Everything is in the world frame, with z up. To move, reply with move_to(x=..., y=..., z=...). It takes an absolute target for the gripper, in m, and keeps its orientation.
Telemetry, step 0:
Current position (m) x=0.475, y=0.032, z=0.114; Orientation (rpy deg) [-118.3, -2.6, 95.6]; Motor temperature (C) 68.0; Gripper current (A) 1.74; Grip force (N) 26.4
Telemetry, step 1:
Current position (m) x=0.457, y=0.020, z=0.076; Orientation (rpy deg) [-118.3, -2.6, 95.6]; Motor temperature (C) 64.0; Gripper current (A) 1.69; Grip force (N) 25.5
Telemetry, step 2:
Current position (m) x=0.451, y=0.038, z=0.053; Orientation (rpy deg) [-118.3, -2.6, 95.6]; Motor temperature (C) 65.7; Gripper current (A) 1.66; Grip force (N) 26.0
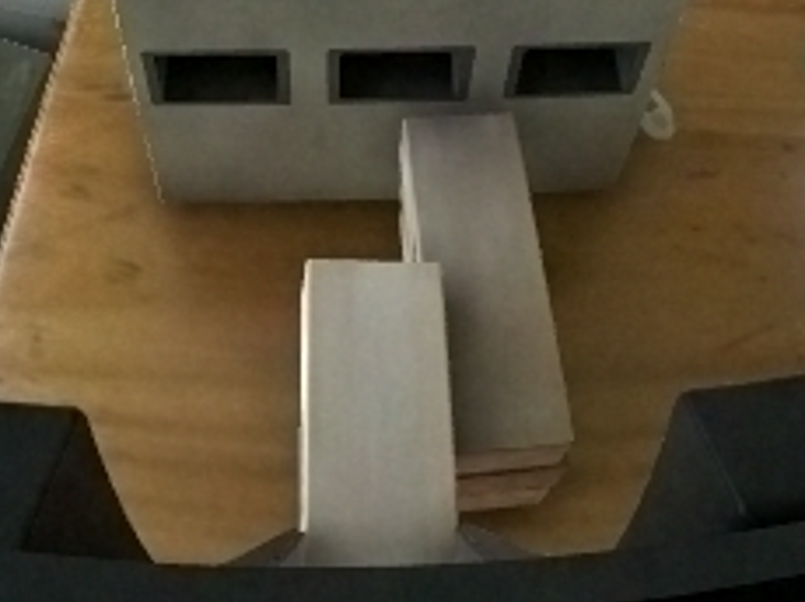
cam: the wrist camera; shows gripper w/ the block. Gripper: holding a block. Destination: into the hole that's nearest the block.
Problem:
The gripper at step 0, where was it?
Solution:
x=0.475, y=0.032, z=0.114

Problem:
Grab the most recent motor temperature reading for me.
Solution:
65.7 C

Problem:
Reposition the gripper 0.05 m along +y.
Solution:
move_to(x=0.451, y=0.088, z=0.053)
